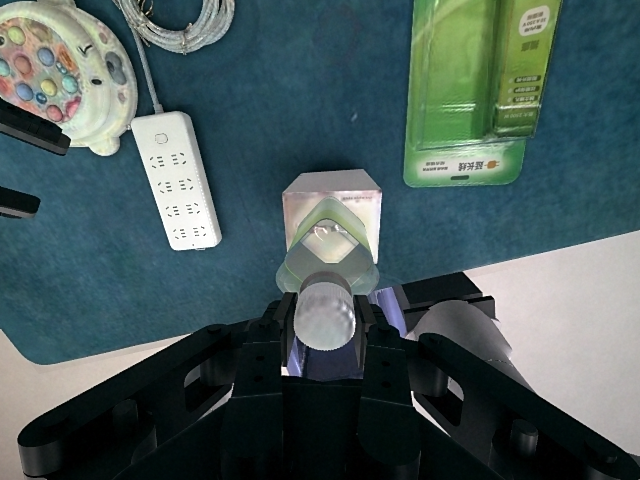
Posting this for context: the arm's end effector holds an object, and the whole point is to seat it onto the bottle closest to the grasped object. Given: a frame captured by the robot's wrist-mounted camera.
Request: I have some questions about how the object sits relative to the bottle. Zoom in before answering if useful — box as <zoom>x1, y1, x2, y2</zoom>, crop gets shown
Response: <zoom>260, 240, 360, 340</zoom>
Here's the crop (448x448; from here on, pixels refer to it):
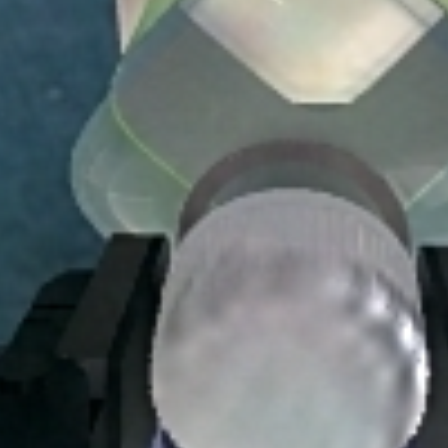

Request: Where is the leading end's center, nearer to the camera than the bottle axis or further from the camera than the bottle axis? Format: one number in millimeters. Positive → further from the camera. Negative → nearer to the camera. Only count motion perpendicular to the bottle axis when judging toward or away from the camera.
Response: 0

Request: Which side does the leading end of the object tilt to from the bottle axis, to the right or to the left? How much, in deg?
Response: 1° left

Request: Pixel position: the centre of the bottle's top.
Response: [292, 248]

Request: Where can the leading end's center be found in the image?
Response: [291, 298]

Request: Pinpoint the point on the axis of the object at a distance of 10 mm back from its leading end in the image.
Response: [289, 348]

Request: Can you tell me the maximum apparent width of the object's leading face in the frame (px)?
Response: 254

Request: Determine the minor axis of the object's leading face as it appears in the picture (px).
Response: 213

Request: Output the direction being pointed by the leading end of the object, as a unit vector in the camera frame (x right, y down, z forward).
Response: [0.04, -0.36, 0.93]

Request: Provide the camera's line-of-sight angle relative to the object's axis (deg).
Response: 35

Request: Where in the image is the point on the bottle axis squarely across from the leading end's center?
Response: [288, 301]

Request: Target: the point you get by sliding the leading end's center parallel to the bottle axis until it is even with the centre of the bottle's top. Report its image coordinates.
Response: [296, 246]

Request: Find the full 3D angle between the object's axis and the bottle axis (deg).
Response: 2

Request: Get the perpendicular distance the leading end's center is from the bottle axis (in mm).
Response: 1
